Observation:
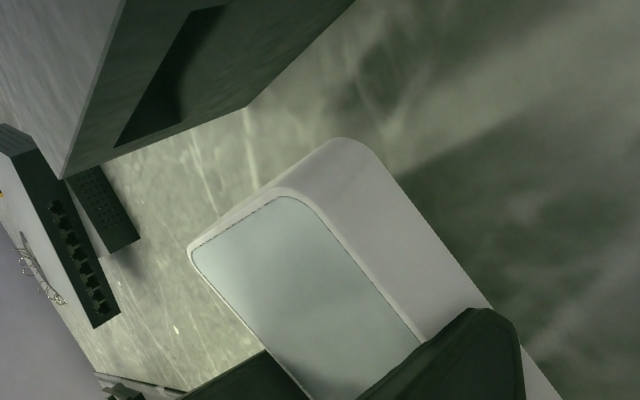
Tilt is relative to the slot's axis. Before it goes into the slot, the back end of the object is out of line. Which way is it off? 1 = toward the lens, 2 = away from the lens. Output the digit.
2
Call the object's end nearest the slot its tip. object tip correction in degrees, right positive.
9
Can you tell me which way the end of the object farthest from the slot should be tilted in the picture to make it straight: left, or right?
Left
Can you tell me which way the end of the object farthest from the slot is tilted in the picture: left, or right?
Right
